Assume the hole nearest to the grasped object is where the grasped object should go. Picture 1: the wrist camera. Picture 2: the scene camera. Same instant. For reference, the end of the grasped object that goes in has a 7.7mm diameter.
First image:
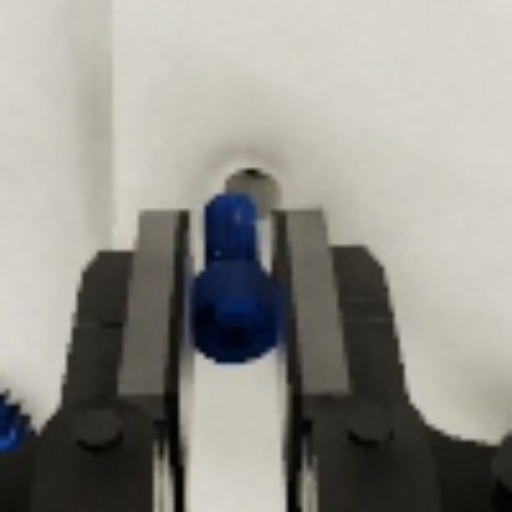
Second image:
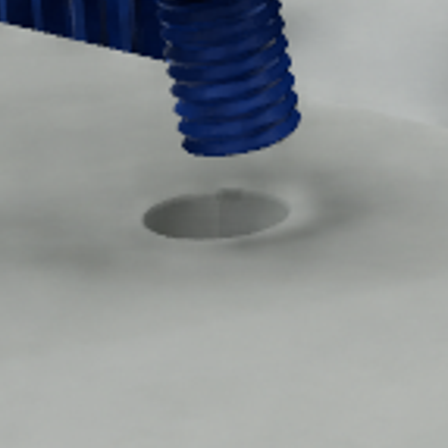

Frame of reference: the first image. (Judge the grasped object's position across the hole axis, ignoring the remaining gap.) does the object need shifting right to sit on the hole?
yes
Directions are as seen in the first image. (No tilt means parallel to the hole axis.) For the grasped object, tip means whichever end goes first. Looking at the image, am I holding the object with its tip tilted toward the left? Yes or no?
Yes
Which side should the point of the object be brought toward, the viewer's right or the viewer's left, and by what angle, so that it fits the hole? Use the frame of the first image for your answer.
The viewer's right, 5°
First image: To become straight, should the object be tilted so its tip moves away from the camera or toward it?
It should be tilted so its tip moves away from the camera.
